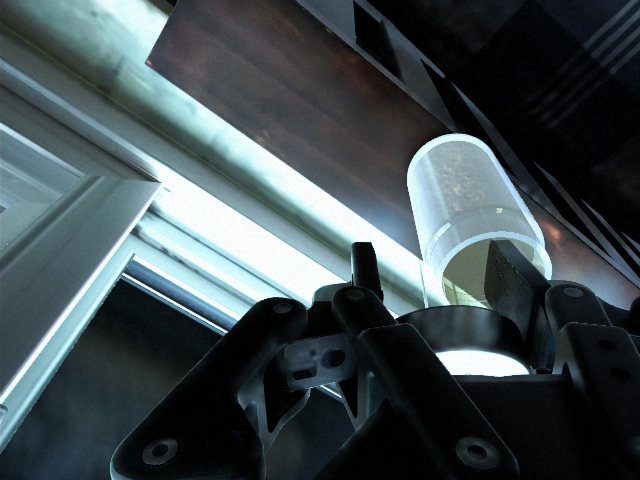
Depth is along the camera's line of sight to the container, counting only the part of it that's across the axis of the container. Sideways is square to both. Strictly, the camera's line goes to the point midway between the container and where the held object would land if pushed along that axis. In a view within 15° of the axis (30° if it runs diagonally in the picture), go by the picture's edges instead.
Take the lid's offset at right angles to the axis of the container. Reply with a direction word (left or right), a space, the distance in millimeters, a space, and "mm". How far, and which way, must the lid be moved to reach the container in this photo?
right 20.6 mm

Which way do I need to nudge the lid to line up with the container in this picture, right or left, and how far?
Right, 20.6 mm

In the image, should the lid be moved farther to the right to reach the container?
Yes

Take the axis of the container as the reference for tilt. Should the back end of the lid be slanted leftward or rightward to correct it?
It should be slanted rightward.

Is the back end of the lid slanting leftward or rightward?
It slants leftward.

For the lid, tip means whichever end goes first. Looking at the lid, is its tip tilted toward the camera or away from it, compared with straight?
toward

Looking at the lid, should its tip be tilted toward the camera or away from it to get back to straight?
away

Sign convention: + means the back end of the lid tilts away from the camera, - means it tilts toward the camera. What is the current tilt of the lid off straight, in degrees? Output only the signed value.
+16
